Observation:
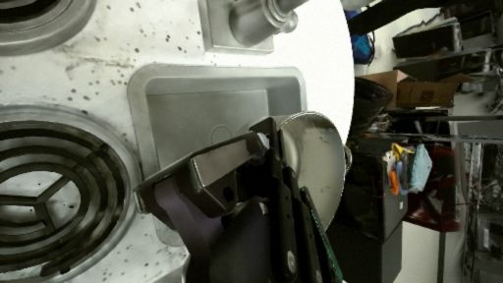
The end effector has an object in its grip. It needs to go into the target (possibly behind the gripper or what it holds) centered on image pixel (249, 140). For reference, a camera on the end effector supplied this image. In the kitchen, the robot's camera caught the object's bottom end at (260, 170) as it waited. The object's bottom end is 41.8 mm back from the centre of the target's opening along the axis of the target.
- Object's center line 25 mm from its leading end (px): (276, 176)
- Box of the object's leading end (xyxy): [218, 122, 292, 217]
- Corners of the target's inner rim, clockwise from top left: (142, 78), (300, 76), (306, 174), (172, 237)
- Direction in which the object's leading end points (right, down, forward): [-0.61, -0.12, 0.78]
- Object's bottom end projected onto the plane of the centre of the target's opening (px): (238, 164)
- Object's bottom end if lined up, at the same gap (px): (272, 143)
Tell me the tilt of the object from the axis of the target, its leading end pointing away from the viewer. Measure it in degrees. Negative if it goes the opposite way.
1
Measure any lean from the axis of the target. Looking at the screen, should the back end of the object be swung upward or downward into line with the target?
upward
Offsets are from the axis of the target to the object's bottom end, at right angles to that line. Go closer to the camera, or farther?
Farther.
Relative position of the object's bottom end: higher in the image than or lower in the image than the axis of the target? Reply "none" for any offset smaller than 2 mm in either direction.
Lower
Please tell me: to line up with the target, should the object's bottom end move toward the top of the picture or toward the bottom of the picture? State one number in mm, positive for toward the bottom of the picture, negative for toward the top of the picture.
-32.4
